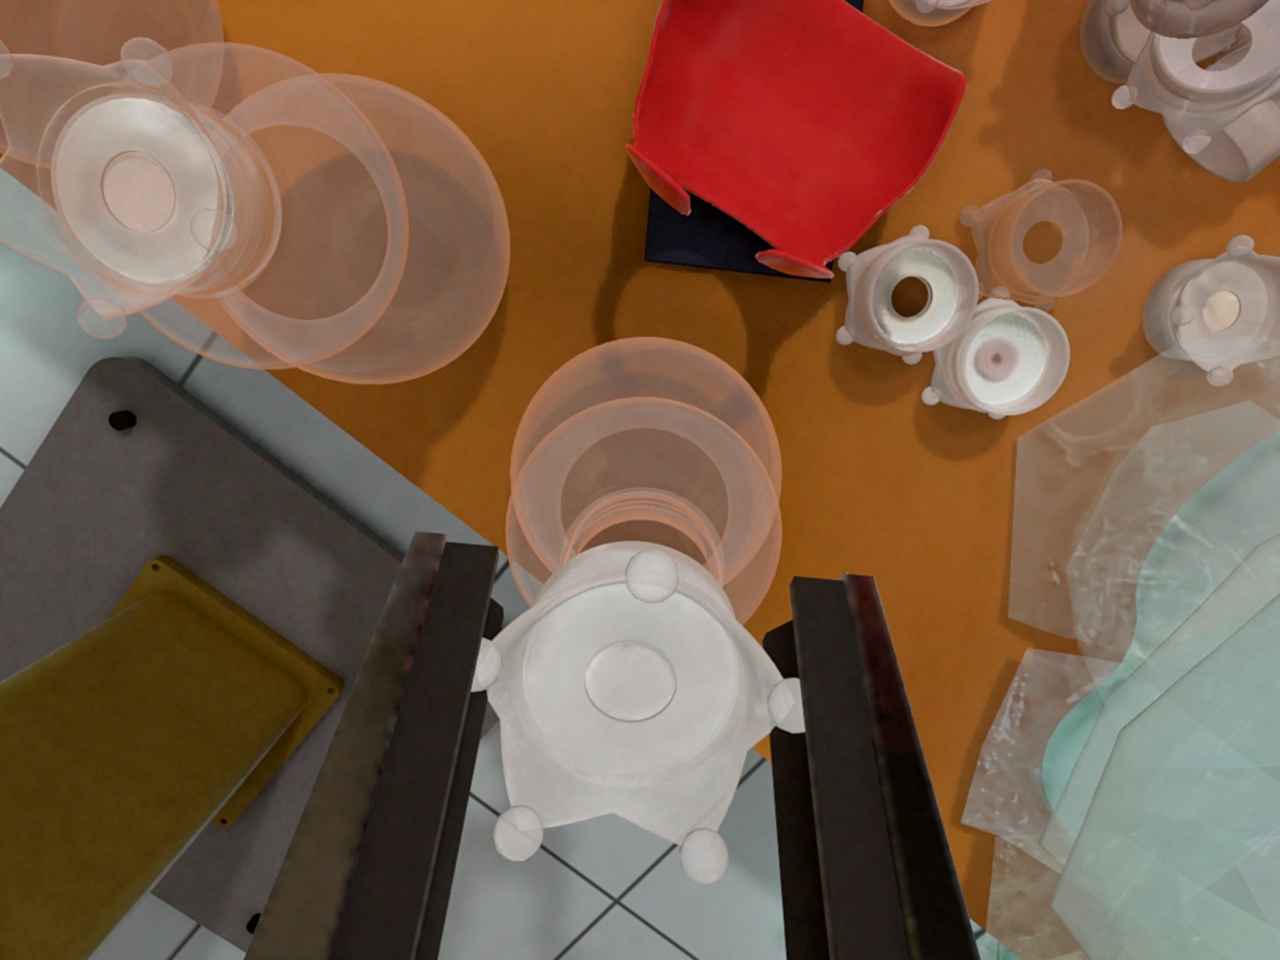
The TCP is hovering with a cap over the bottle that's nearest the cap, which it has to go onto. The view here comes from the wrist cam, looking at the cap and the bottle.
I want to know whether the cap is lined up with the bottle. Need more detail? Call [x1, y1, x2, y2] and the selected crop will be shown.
[480, 430, 860, 810]
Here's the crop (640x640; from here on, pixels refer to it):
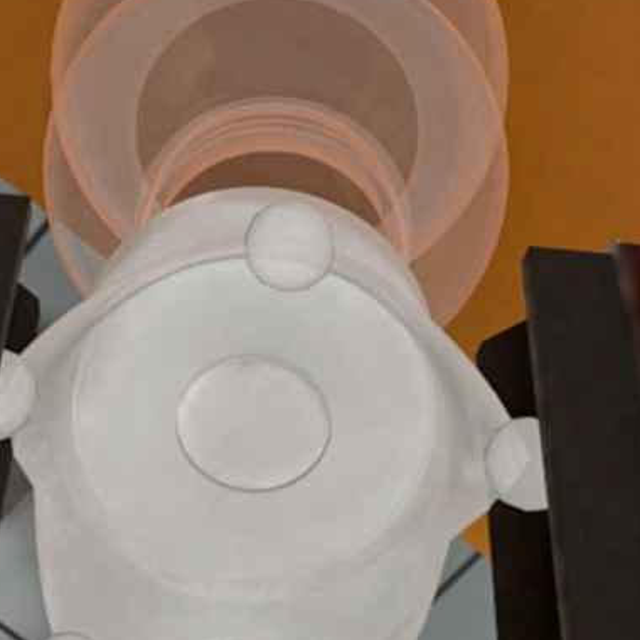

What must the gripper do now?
Shift the cap 1.0 mm right and 2.7 mm to the far side. Then guide it straight on.

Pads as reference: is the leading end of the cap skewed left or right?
Right
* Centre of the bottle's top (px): (269, 264)
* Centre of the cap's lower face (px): (256, 355)
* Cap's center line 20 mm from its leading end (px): (252, 453)
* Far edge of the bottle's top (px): (263, 387)
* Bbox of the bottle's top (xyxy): [135, 137, 404, 386]
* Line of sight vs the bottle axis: 23°
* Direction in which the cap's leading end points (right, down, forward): [0.01, -0.23, 0.97]
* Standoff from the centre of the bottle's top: 31.7 mm
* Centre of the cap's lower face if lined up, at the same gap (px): (264, 378)
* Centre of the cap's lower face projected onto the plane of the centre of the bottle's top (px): (263, 245)
